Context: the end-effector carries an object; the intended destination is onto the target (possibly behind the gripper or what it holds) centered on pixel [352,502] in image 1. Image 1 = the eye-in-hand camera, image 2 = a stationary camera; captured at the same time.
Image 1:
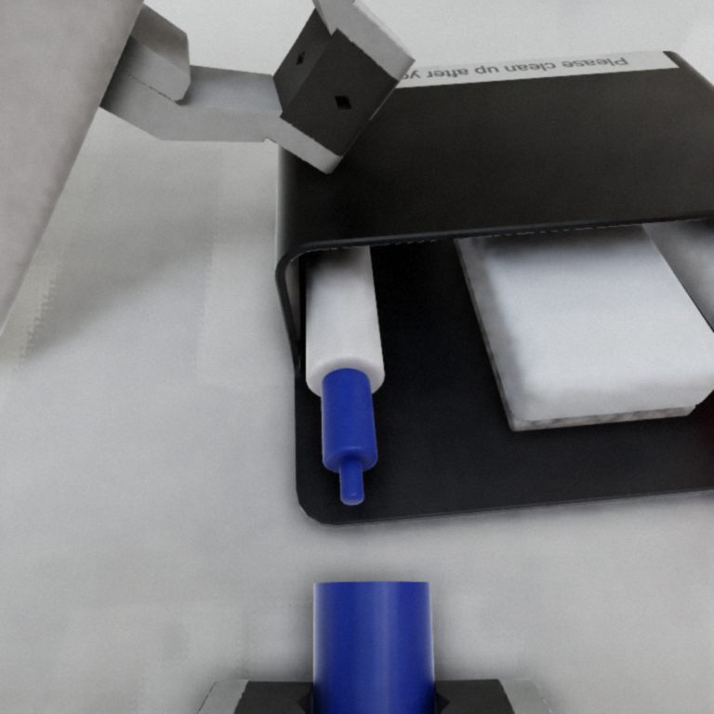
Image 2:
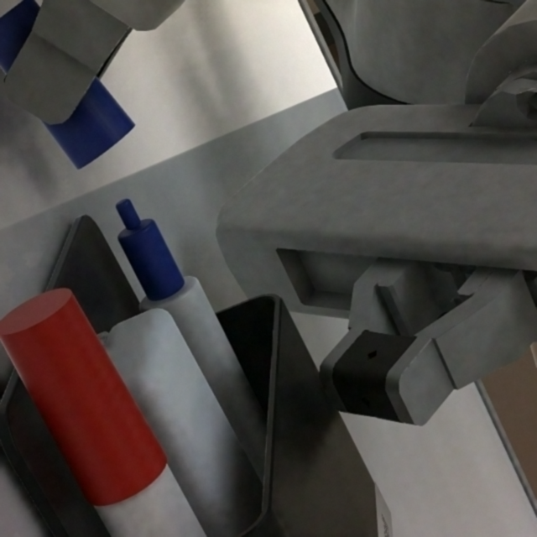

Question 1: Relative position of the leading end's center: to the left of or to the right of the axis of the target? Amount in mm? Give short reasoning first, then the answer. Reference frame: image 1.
Leading end at [372, 583], target at [352, 502]
Gap along the axis ≈ 15.4 mm
Pushed straight on, it lands at [363, 493]
Its miss has a component of 11.8 px to the right
Scale that way ≈ 5.4 px/mm
Offset = 11.8 / 5.4 = 2.2 mm
Answer: right, 2.2 mm

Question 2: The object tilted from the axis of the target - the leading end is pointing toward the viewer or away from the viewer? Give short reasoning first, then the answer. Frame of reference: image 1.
If it were straight, the object would be seen about 77° from end-on
It's seen about 88° from end-on
Its back end leans 88 - 77 = 11° away from the viewer, so its leading end points toward the viewer
Answer: toward

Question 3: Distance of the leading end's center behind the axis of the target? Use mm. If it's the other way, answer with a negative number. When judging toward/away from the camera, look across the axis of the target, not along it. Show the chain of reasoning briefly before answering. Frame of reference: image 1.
Image 1: leading end at [372, 583], target at [352, 502]
Image 2: leading end at [106, 147], target at [121, 201]
Let g be the gap along the axis, d the offset away from image 1's camera, and s the offset to the right in image 1
s ≈ 2.2 mm
In image 1 it looks 13.0 mm out along the axis: 0.93 g + 0.37 d = 13.0
In image 2 it looks 3.0 mm across the axis (right is positive): -0.97 d - 0.26 s = 3.0
Solving: g = 15.4 mm, d = -3.7 mm
Answer: -3.7

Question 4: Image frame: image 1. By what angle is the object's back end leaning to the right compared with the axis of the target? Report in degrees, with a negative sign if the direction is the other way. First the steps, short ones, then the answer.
Leading end at [372, 583]
10 mm back along its center line: [373, 654]
If it were straight, that would be at [378, 653]
The difference has a component of 5.0 px to the left
At about 6.53 px/mm, that's 5.0 / 6.53 = 0.8 mm
Its back end leans asin(0.8 / 10) = 5° that way, so its leading end points to the right
Answer: -5

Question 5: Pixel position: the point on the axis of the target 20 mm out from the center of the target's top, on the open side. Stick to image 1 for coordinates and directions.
[361, 619]

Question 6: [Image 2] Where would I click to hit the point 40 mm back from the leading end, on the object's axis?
[8, 21]

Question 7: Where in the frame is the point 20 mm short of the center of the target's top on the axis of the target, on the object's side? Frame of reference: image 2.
[86, 134]

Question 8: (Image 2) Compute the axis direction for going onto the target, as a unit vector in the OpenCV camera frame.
[0.42, 0.84, 0.33]

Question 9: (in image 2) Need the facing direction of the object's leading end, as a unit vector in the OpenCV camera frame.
[0.59, 0.77, 0.21]

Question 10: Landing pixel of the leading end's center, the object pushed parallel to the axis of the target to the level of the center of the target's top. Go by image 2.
[133, 198]

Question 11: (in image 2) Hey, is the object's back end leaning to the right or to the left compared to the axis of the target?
left
